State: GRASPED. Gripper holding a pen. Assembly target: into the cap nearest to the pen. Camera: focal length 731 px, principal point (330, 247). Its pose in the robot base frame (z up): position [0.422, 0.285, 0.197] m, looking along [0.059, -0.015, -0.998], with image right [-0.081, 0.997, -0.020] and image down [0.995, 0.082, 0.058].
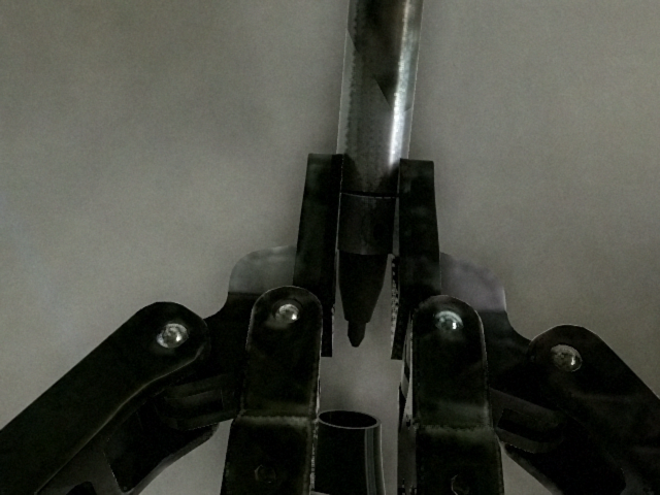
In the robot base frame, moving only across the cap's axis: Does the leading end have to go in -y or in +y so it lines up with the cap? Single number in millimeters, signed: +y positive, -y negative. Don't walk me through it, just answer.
0
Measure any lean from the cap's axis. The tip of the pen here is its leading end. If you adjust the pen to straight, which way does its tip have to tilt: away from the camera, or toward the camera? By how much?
Toward the camera, 11 degrees
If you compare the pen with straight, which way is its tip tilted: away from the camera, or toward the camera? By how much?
Away from the camera, 11 degrees
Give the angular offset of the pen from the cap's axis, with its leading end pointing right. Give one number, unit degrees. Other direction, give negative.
0
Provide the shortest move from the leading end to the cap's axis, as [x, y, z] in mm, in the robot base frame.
[0.0, -0.2, -2.9]
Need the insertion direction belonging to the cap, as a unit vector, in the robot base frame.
[1.00, 0.00, 0.02]
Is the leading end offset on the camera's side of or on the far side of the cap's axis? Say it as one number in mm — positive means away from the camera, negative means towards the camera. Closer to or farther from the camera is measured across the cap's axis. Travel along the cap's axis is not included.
-3
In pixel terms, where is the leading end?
(355, 347)
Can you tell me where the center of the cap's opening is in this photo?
(347, 419)
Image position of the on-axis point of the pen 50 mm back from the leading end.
(374, 126)
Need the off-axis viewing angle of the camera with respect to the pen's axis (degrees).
69 deg
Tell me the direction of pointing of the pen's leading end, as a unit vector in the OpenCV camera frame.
[-0.08, 0.97, 0.23]
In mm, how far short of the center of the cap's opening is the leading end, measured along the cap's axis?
17 mm
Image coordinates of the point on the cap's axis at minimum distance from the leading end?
(354, 344)
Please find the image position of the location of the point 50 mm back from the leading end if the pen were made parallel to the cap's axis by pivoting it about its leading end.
(373, 127)
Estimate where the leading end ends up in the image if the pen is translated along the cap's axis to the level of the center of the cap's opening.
(348, 422)
